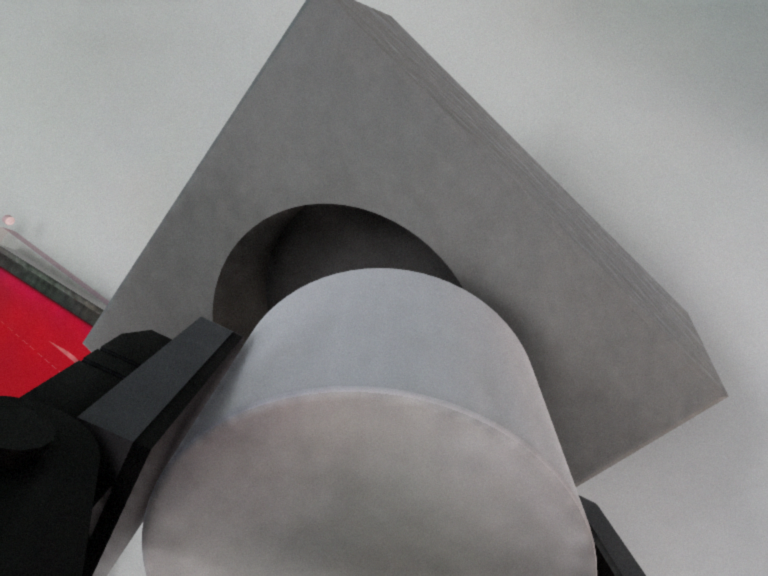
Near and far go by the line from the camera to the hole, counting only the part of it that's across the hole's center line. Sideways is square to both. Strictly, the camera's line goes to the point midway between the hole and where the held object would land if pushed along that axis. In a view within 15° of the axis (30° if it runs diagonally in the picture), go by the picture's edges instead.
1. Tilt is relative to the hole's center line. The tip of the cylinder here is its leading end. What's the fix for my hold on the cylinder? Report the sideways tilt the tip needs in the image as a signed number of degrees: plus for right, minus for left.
14°

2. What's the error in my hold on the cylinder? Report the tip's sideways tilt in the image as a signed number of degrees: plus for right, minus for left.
-14°

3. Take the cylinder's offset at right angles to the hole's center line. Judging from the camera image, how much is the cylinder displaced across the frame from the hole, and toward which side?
13.7 mm toward the right
